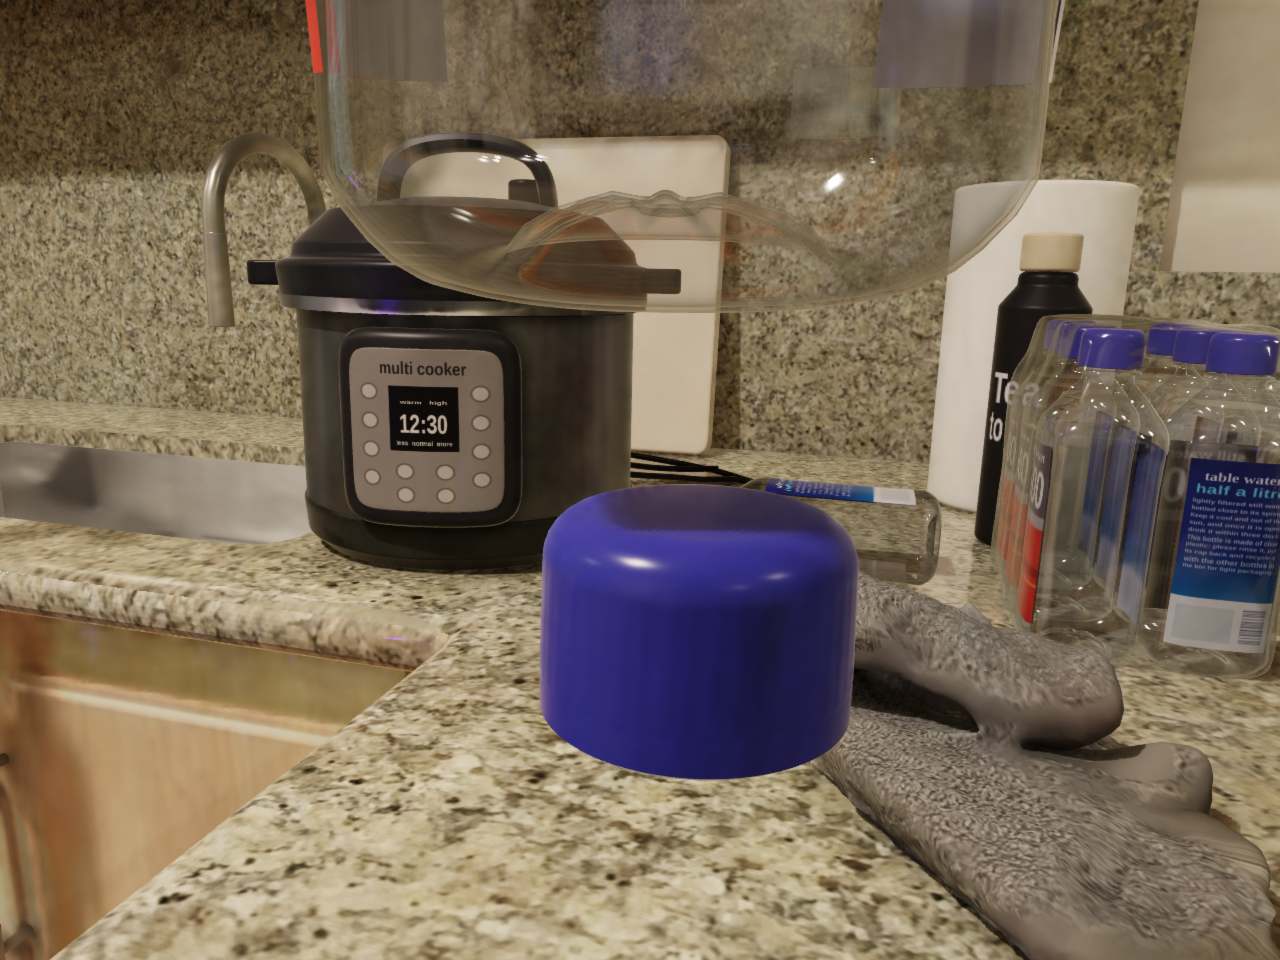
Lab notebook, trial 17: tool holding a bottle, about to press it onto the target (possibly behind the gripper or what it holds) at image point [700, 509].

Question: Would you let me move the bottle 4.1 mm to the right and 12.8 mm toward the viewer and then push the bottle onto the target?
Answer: No. Swing the bottle's top 10° away from the viewer, pivoting on its bottom. Then make that move, and guide it straight on.
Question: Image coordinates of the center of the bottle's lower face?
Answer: (667, 268)
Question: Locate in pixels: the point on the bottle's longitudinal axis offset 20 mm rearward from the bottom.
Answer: (672, 60)
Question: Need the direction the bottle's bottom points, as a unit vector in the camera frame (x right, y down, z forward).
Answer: [-0.01, 0.92, 0.39]
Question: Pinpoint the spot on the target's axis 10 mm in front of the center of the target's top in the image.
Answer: (704, 407)
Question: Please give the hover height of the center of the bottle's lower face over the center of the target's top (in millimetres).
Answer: 22.9 mm
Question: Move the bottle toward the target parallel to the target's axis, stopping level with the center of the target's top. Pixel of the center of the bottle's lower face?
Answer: (662, 479)
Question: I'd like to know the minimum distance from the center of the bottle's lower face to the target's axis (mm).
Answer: 13.4 mm
